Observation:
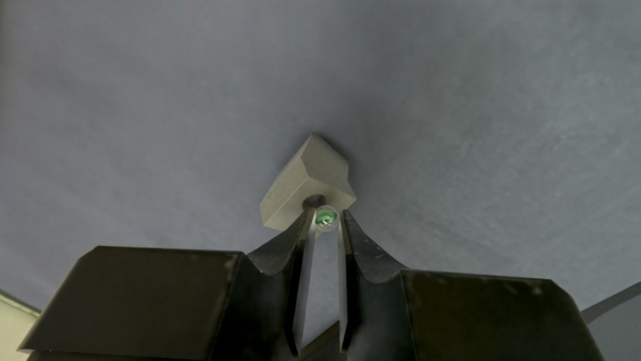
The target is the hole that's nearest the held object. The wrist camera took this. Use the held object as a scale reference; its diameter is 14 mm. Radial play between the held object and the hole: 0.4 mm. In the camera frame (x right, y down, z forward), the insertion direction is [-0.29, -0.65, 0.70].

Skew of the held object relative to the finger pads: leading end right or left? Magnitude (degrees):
20 degrees left

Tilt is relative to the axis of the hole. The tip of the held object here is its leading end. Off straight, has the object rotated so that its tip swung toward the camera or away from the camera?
Toward the camera

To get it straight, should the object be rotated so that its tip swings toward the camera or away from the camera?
Away from the camera
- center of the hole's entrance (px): (314, 203)
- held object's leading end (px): (322, 207)
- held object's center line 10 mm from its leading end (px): (327, 223)
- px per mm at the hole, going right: 1.8
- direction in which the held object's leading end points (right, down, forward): [-0.28, -0.77, 0.58]
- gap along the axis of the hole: 4.5 mm
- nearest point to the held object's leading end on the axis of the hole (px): (316, 209)
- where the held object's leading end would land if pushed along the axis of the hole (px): (320, 202)
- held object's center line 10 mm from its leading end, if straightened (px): (328, 221)
